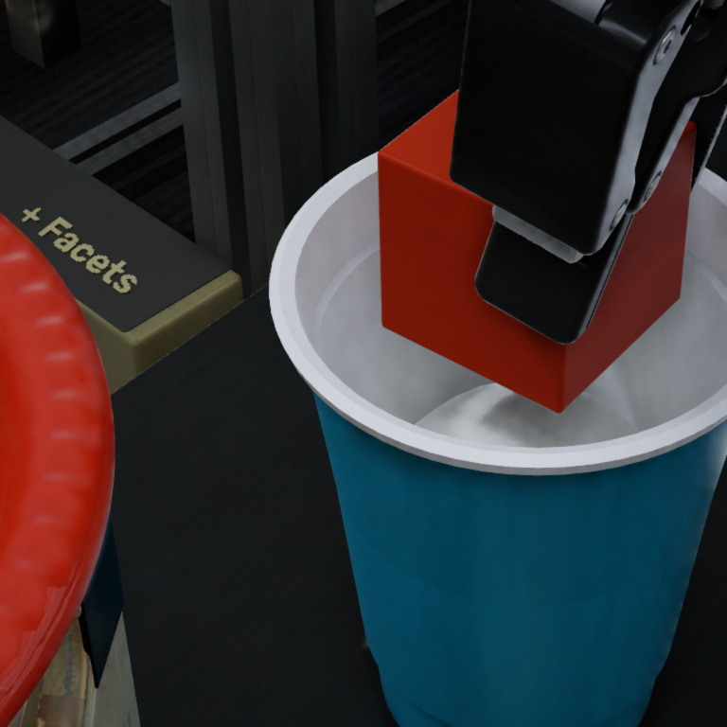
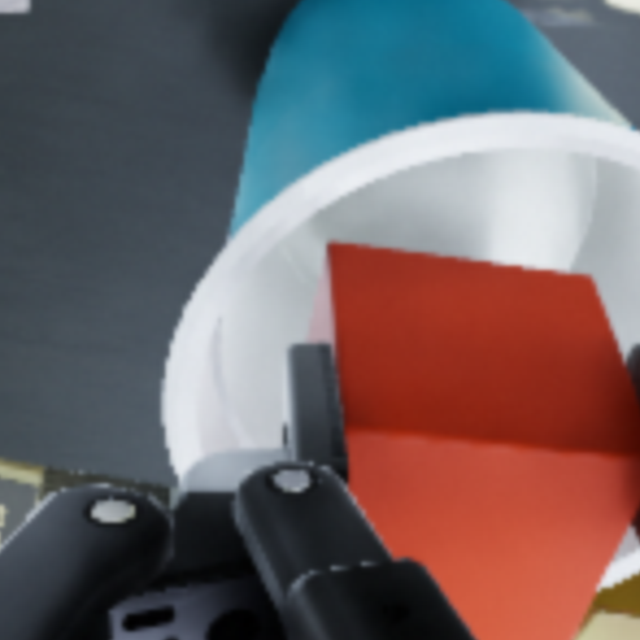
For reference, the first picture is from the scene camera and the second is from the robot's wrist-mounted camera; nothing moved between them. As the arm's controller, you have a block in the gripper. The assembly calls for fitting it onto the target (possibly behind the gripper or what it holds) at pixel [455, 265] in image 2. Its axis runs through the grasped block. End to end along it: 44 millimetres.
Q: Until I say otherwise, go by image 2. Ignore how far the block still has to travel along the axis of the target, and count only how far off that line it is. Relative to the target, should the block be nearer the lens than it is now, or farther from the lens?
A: Nearer

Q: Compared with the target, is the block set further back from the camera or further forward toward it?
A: Further back

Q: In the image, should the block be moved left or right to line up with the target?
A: Right
